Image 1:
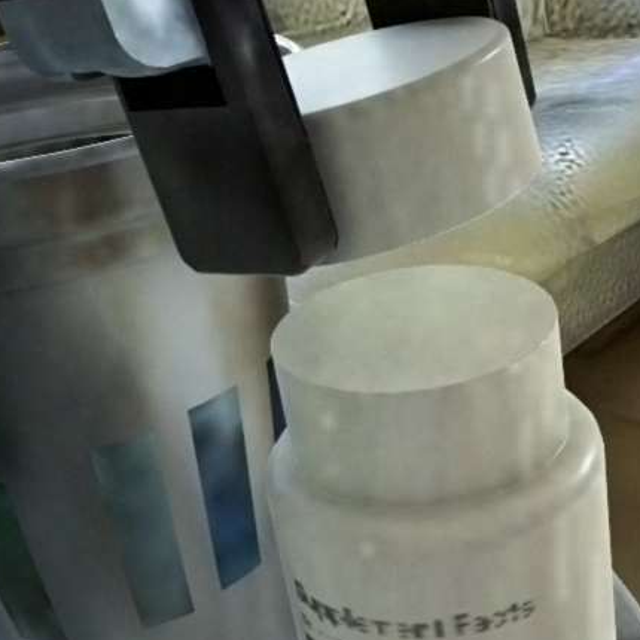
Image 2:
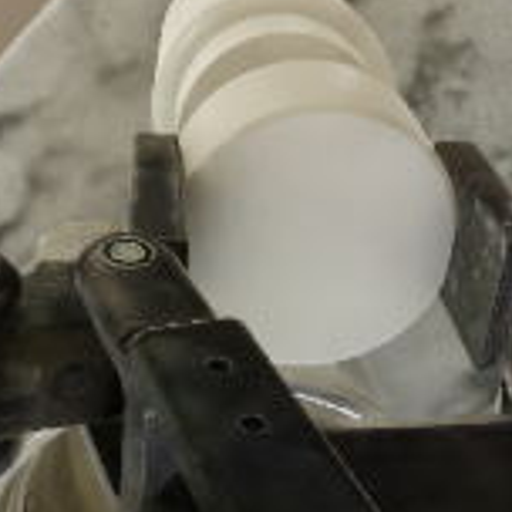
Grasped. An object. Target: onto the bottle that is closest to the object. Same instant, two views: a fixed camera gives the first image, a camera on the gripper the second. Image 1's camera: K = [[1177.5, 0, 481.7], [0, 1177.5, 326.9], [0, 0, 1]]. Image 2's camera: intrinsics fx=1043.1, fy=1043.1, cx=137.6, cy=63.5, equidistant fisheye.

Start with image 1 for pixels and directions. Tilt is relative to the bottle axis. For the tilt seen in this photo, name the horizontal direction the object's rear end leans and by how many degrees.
Left, 8.8°
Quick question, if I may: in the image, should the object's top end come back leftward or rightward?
It should come back 8.8° rightward.
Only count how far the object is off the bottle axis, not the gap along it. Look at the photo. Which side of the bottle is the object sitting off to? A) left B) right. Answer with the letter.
A
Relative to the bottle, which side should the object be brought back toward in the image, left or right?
Right
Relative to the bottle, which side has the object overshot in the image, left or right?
Left
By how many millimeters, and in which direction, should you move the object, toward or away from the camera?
0.8 mm toward the camera
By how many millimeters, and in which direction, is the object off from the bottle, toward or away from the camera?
0.8 mm away from the camera
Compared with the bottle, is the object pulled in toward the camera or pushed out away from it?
Pushed out
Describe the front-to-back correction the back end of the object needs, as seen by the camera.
Leaning toward the camera
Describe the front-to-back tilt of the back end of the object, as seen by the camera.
Leaning away from the camera
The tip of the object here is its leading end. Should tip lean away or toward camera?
away
